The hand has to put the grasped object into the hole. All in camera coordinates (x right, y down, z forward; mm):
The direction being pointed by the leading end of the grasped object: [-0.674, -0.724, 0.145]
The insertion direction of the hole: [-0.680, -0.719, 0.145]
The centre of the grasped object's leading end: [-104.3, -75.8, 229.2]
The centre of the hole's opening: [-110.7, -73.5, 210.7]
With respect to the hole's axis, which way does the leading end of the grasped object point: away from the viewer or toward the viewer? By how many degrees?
0°
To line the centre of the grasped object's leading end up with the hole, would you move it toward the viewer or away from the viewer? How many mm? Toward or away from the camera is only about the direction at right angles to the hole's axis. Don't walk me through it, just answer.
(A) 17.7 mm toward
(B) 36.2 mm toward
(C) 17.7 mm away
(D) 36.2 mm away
A
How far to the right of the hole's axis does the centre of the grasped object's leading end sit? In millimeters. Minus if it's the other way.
+8.7
